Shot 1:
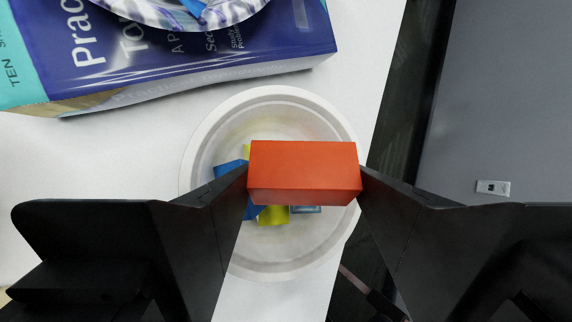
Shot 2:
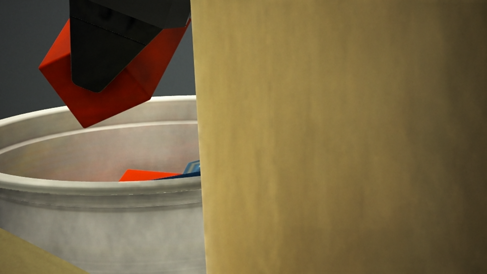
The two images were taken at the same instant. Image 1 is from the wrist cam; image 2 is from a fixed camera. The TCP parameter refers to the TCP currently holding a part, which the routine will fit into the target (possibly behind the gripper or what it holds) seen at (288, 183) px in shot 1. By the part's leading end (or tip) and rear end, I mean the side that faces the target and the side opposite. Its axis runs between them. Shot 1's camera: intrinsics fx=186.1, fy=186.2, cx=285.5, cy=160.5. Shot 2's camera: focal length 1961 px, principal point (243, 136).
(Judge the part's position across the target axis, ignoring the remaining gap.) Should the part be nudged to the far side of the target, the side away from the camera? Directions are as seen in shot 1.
Yes

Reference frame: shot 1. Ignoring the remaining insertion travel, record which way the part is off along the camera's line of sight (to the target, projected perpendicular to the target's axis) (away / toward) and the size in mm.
Toward, 2 mm

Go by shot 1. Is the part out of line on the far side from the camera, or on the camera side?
On the camera side, 2 mm.

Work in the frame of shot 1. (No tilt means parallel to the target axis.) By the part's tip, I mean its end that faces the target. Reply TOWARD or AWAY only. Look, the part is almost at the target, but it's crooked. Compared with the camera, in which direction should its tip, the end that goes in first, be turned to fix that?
TOWARD

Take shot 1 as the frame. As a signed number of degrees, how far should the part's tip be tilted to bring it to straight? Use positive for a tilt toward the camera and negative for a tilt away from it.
+26°

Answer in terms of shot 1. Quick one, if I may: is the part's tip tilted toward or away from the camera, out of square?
Away

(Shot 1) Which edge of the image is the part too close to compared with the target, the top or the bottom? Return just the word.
top

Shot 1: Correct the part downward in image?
Yes

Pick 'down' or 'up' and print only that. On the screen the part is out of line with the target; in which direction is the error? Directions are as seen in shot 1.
up

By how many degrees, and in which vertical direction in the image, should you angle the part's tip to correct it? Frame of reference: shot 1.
17° up

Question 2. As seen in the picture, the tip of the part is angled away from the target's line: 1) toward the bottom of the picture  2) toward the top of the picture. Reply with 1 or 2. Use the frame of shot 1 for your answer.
1
